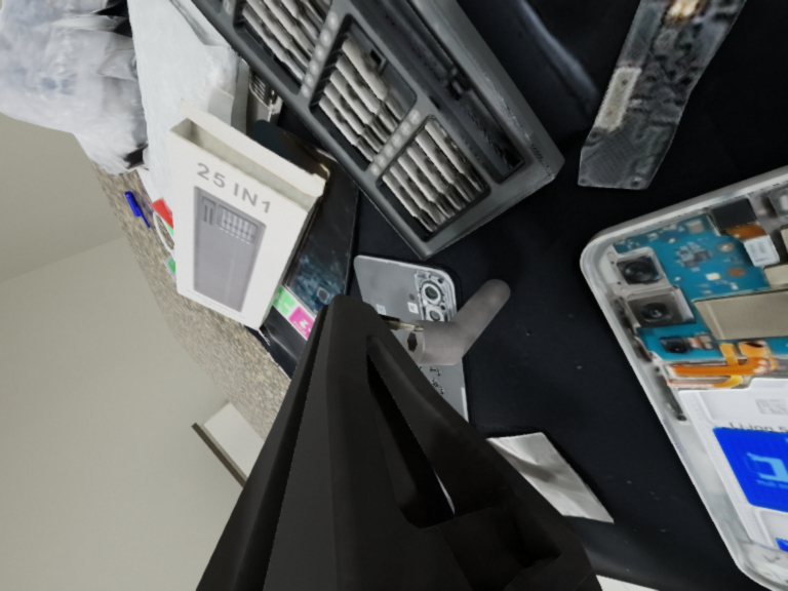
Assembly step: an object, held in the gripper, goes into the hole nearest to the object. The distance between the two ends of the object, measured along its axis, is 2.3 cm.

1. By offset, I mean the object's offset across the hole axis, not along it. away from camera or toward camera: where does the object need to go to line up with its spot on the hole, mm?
away from camera, 8.5 mm
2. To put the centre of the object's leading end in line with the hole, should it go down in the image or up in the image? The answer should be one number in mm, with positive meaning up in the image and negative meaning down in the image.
-4.4
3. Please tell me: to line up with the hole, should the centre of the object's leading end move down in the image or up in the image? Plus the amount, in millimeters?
down, 4.4 mm
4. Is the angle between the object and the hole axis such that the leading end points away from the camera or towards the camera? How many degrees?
towards, 4°
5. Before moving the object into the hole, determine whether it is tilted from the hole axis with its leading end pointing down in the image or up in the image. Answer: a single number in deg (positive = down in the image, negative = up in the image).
9
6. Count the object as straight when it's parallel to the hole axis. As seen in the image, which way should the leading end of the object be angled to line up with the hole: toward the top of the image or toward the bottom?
top
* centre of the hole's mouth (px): (412, 342)
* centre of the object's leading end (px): (422, 329)
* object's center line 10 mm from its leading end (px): (395, 323)
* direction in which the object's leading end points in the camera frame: [0.91, 0.23, 0.33]
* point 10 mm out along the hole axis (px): (386, 341)
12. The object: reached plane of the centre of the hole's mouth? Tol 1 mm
yes
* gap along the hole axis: 0.7 mm
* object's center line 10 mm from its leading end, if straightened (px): (395, 328)
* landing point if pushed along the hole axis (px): (424, 329)
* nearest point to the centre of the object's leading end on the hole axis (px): (410, 342)
